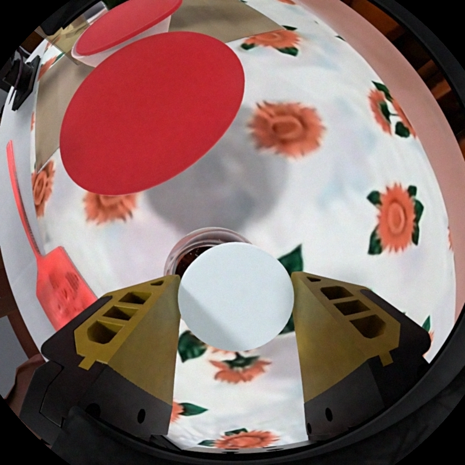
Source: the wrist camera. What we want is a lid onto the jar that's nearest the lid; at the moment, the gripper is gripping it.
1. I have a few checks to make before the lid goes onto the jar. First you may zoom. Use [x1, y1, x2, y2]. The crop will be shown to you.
[140, 200, 360, 420]
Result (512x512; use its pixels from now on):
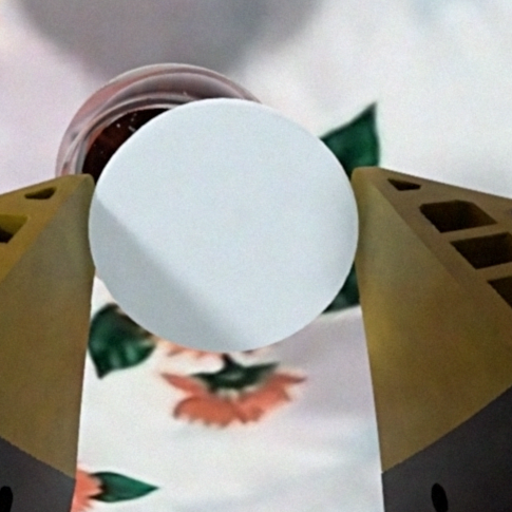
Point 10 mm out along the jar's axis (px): (154,223)

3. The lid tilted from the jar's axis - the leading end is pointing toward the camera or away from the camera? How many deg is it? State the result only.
Away, 1°
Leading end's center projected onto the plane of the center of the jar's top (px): (223,220)
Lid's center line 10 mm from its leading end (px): (223,240)
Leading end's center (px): (223,224)
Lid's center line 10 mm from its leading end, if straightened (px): (223,240)
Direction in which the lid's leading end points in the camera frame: [0.01, -0.01, 1.00]
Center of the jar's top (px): (160,209)
